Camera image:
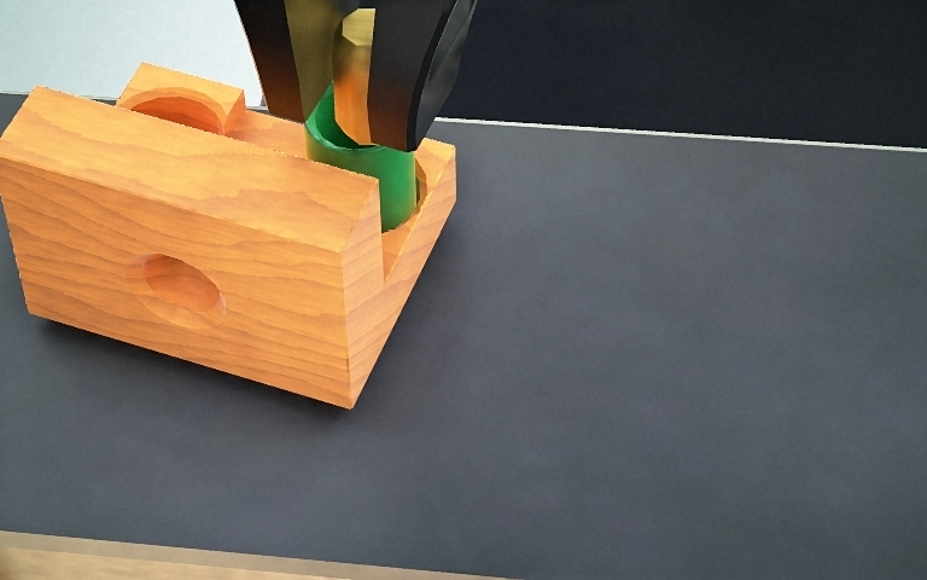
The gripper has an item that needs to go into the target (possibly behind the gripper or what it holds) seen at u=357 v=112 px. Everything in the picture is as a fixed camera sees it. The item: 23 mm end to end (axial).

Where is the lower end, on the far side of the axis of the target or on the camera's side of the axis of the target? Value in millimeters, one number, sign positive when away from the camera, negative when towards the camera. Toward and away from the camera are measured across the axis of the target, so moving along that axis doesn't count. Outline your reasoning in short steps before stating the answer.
Lower end at (371, 126), target at (357, 112)
Gap along the axis ≈ 2.5 mm
Pushed straight in, it lands at (371, 137)
Its miss has a component of 25.9 px towards the camera
Scale that way ≈ 4.5 px/mm
Offset = 25.9 / 4.5 = 5.8 mm
So: -5.8
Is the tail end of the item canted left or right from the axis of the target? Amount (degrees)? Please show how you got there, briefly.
Lower end at (371, 126)
20 mm back along its center line: (368, 40)
If it were straight, that would be at (366, 37)
The difference has a component of 1.6 px right
At about 6.5 px/mm, that's 1.6 / 6.5 = 0.2 mm
Its tail end leans asin(0.2 / 20) = 1° that way, so its lower end points left
So: Right, 1 degree
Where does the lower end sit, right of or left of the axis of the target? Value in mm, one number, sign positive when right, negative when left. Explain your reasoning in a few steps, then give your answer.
Lower end at (371, 126), target at (357, 112)
Gap along the axis ≈ 2.5 mm
Pushed straight in, it lands at (371, 137)
Its miss has a component of 12.4 px right
Scale that way ≈ 6.18 px/mm
Offset = 12.4 / 6.18 = 2.0 mm
So: 2.0
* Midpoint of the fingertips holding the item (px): (361, 93)
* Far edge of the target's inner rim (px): (355, 78)
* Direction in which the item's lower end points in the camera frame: [-0.01, 0.61, 0.79]
